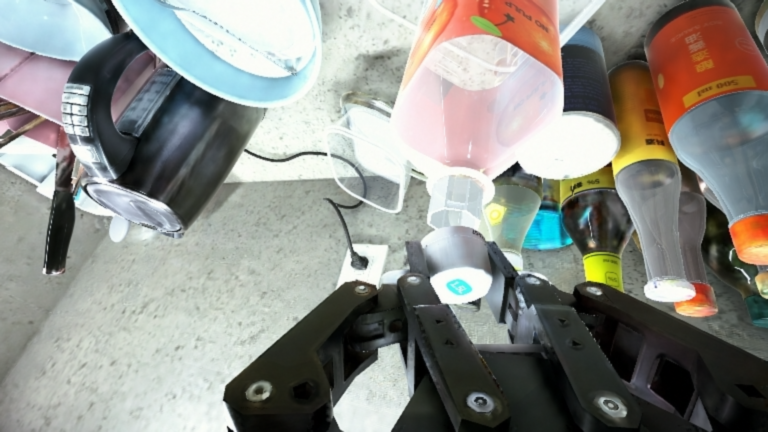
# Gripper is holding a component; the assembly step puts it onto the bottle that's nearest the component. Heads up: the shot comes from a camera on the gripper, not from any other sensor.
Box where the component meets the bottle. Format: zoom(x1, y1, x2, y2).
zoom(370, 180, 500, 310)
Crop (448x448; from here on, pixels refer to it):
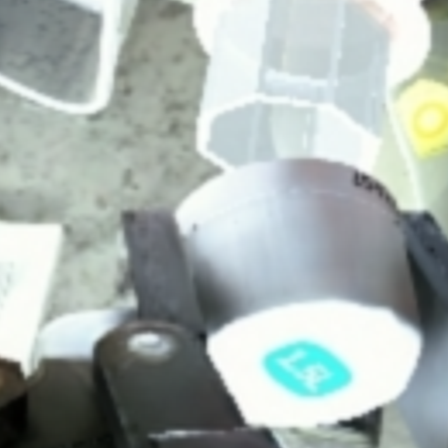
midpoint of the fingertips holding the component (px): (268, 274)
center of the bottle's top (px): (285, 145)
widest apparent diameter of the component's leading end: 232 px
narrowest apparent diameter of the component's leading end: 140 px
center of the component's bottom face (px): (282, 231)
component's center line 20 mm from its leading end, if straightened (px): (264, 368)

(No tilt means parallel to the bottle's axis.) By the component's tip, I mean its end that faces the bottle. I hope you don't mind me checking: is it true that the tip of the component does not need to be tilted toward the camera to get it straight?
No

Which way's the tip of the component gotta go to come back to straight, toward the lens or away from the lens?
Toward

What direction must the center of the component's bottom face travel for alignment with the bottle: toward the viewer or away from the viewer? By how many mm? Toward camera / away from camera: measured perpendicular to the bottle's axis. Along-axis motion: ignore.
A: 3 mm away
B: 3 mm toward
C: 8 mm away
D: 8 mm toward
D

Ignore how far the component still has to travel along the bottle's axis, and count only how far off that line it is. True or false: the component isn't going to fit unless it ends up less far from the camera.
True
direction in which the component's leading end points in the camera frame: [0.00, -0.72, 0.69]
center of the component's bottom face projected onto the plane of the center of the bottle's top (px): (290, 174)

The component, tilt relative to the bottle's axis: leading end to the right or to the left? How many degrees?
left, 14°

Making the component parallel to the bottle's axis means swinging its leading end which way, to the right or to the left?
right

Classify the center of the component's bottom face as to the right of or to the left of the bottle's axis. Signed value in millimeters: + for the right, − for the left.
1
